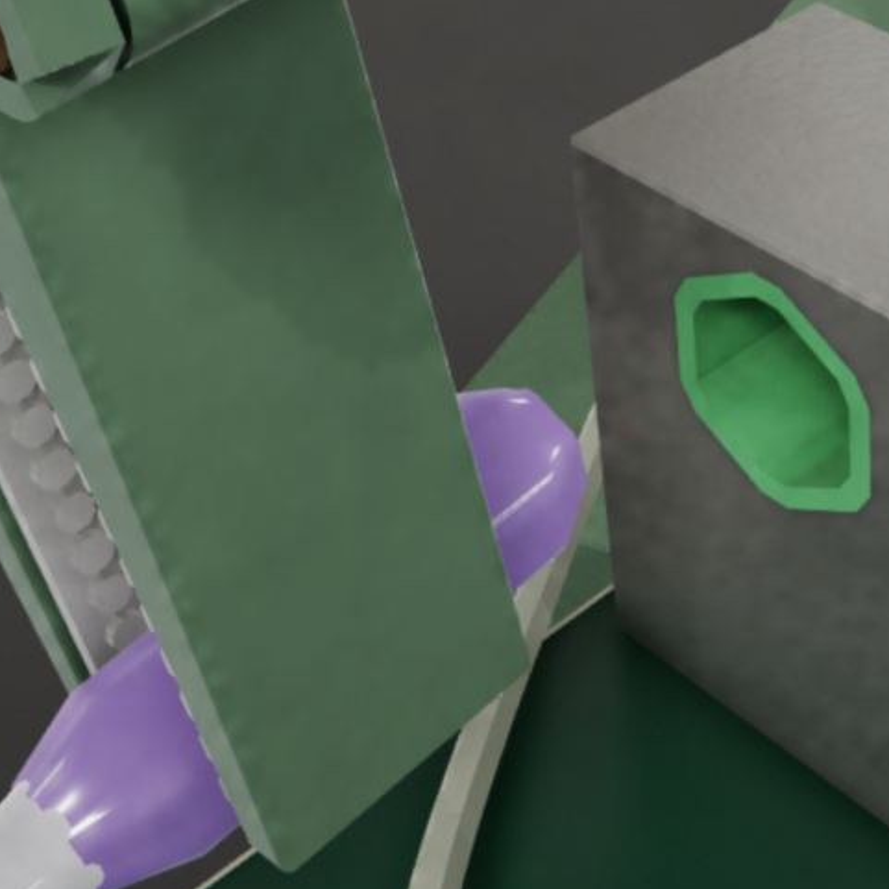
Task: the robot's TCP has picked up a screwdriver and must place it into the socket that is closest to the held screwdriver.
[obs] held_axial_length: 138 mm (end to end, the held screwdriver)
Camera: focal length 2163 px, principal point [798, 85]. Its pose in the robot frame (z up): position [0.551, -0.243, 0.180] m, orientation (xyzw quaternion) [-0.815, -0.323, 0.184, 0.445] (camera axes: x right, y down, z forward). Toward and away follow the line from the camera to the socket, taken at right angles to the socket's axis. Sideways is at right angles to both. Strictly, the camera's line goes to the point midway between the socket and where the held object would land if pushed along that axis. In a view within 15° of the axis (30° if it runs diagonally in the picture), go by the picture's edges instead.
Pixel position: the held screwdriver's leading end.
[544, 435]
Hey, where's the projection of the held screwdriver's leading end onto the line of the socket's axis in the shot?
[564, 535]
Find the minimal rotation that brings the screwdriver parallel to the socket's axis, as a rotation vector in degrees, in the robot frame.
[-7, 0, -2]
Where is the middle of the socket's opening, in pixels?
[770, 393]
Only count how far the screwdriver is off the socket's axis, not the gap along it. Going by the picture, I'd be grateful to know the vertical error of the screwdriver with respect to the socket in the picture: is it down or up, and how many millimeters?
Up, 8.0 mm
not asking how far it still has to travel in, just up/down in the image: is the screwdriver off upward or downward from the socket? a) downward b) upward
b
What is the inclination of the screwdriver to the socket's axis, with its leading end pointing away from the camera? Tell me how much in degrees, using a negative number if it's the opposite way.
-4
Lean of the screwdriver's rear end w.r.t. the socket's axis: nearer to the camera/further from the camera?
Further
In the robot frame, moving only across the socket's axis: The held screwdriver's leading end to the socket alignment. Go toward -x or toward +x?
+x
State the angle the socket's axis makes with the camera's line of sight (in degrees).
58
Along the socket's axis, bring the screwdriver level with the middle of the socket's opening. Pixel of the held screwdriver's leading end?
[756, 298]
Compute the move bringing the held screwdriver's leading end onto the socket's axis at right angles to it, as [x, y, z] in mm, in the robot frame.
[1.5, 0.0, -10.4]
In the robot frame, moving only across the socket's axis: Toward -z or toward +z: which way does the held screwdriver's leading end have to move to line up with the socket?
-z
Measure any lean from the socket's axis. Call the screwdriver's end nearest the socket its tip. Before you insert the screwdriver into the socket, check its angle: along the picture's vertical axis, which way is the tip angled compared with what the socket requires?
Up
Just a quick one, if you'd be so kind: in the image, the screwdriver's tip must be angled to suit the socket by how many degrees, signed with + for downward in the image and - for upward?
+6°
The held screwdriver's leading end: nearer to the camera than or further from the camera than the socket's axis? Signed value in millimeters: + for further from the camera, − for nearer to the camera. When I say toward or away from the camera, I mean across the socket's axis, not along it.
-6.9
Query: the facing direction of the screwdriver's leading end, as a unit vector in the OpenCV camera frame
[0.66, -0.51, 0.55]
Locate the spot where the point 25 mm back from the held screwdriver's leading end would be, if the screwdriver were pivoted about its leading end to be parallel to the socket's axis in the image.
[294, 597]
